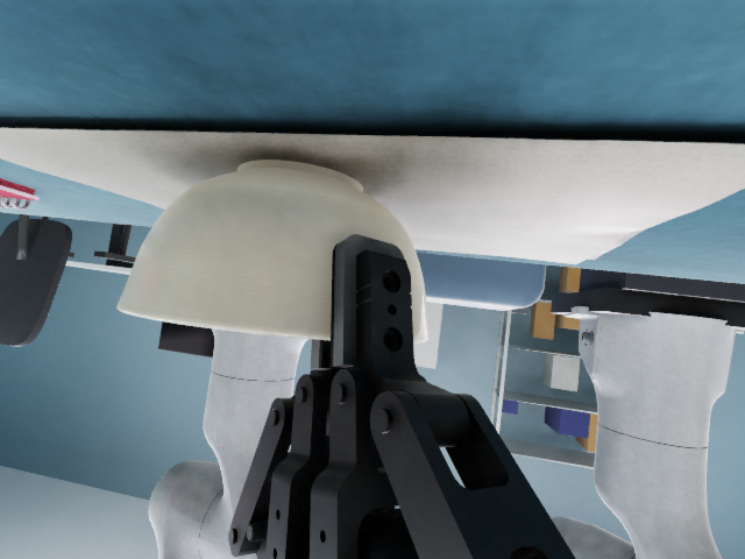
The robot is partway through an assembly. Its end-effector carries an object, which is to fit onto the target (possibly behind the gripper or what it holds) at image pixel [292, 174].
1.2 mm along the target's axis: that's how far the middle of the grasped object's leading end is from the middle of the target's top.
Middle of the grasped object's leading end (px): (301, 181)
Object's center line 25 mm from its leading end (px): (294, 241)
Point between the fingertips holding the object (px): (360, 271)
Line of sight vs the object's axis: 75 deg
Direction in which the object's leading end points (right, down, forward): [0.11, -0.99, 0.06]
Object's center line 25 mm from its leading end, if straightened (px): (293, 241)
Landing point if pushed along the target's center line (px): (302, 179)

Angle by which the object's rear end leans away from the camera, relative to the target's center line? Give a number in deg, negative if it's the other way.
1

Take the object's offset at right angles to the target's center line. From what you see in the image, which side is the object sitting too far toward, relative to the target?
The right

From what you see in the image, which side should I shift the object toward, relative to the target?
The left
